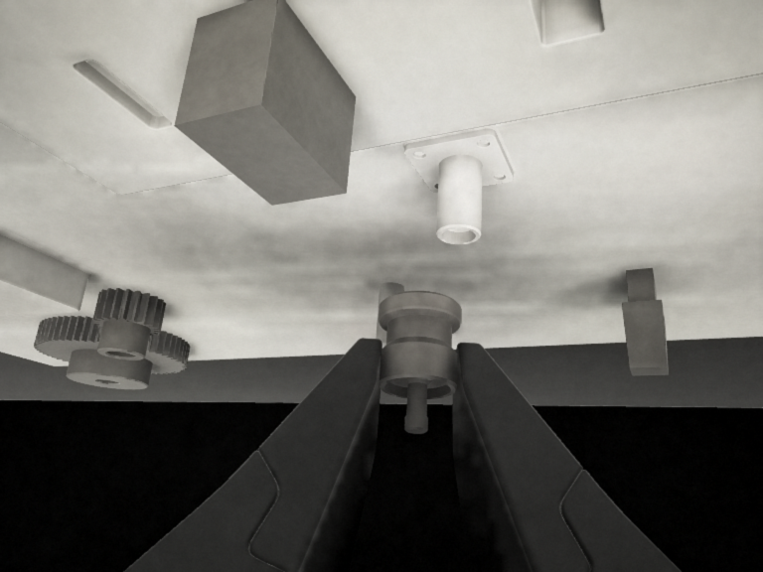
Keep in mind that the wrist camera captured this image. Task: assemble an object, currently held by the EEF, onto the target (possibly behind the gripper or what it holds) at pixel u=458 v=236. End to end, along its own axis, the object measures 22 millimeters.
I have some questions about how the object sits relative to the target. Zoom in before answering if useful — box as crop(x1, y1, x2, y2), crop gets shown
crop(250, 160, 580, 490)
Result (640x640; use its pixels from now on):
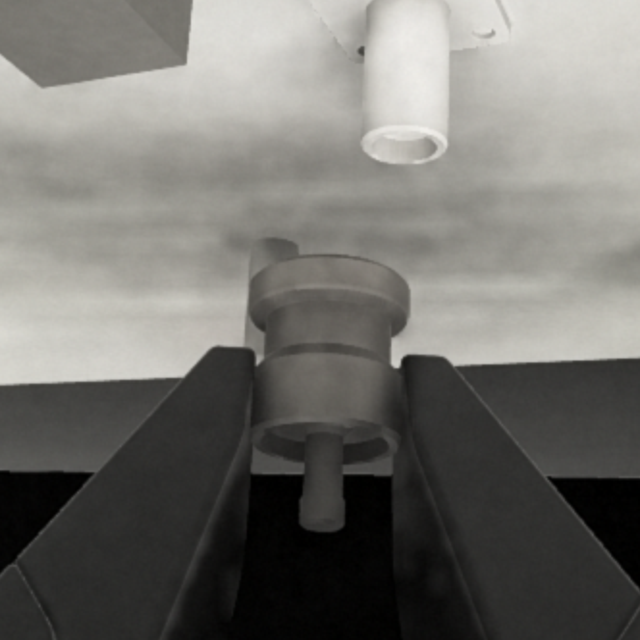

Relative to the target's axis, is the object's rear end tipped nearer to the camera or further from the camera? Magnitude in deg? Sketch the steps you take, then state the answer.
If it were straight, the object would be seen about 72° from end-on
It's seen about 66° from end-on
Its rear end leans 72 - 66 = 6° nearer to the camera, so its leading end points further from the camera
Final answer: 6° nearer

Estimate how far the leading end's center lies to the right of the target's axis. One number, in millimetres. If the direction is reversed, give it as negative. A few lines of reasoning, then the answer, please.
Leading end at [329, 286], target at [404, 147]
Gap along the axis ≈ 14.4 mm
Pushed straight on, it lands at [336, 145]
Its miss has a component of 68.0 px to the left
Scale that way ≈ 10.45 px/mm
Offset = 68.0 / 10.45 = 6.5 mm
Final answer: -6.5

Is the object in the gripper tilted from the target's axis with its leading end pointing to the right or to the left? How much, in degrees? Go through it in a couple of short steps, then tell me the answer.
Leading end at [329, 286]
20 mm back along its center line: [322, 501]
If it were straight, that would be at [319, 506]
The difference has a component of 3.8 px to the right
At about 11.7 px/mm, that's 3.8 / 11.7 = 0.3 mm
Its rear end leans asin(0.3 / 20) = 1° that way, so its leading end points to the left
Final answer: 1° left

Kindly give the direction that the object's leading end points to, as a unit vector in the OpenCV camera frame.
[0.06, -0.90, 0.44]

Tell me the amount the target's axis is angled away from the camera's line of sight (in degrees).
65

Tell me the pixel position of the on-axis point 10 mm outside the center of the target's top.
[401, 245]
